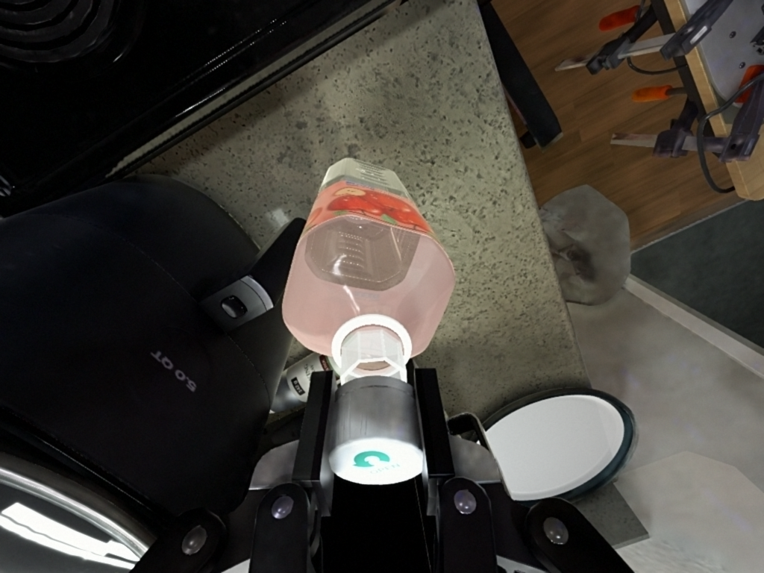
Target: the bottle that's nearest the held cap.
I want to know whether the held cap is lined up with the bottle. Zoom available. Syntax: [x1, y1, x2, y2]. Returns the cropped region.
[290, 320, 470, 500]
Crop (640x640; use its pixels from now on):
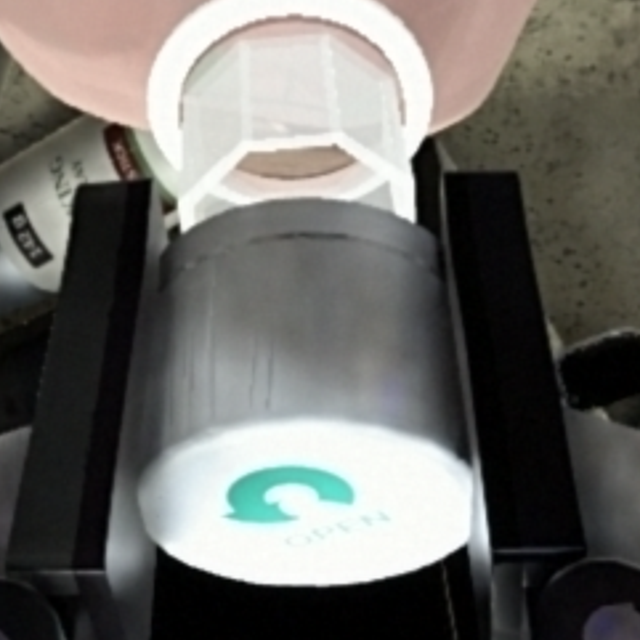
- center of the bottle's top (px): [299, 230]
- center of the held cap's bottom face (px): [307, 296]
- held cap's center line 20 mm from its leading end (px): [306, 502]
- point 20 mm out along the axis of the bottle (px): [313, 393]
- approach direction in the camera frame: [-0.08, -0.45, 0.89]
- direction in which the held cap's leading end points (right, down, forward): [-0.01, -0.61, 0.79]
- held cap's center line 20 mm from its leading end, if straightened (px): [322, 476]
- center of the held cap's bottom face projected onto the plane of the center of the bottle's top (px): [304, 258]
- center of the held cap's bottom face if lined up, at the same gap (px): [302, 267]
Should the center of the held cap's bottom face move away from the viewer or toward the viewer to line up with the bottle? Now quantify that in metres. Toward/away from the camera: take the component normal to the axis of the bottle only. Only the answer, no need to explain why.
toward, 0.0038 m
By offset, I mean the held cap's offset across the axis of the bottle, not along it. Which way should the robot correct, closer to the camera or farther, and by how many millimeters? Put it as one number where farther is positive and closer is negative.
-3.8 mm
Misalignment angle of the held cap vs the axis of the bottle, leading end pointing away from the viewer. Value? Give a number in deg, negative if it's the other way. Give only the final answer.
-11
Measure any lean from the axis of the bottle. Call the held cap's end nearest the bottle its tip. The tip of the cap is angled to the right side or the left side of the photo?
It is angled to the right side.
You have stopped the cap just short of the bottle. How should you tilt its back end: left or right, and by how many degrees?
Right, 4°
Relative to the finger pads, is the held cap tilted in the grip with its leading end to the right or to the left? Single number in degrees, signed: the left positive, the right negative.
0
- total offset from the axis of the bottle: 0.0039 m
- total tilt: 11°
